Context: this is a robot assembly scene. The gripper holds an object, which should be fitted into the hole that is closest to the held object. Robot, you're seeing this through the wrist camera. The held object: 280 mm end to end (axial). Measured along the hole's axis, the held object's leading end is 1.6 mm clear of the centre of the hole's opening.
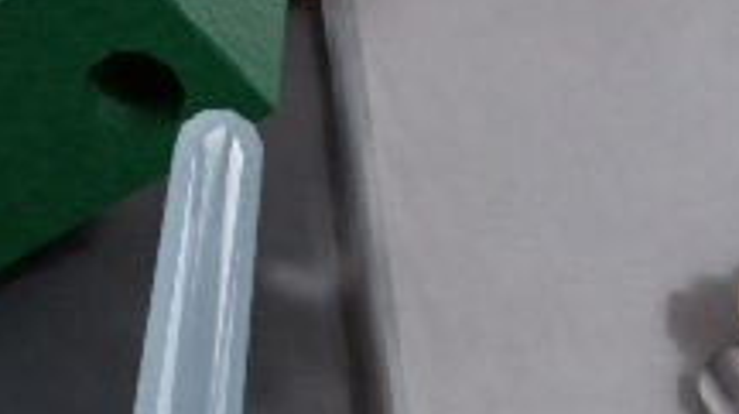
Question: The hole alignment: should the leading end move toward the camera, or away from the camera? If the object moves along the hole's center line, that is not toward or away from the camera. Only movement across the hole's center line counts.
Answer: toward

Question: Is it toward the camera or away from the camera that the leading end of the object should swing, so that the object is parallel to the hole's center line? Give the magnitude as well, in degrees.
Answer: toward, 9°

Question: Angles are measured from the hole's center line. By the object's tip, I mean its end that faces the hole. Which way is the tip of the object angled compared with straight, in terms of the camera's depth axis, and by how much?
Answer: Away from the camera, 9°

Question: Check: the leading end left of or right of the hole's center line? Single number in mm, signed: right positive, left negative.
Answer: 7

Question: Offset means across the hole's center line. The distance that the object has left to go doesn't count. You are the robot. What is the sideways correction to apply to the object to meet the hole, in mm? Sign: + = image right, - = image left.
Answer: -7 mm

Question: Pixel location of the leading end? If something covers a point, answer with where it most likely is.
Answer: (220, 133)

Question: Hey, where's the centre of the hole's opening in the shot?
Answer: (134, 92)

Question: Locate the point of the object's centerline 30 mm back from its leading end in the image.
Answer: (195, 356)

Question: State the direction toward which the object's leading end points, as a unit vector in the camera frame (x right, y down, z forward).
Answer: [-0.03, -0.56, 0.83]

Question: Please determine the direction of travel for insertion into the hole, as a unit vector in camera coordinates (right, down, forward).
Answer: [0.00, -0.68, 0.73]

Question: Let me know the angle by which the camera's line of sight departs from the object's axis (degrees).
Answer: 30°

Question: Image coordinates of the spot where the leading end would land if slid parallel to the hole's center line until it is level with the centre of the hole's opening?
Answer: (222, 120)

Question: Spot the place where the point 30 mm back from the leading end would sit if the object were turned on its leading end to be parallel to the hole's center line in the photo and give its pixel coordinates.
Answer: (187, 408)
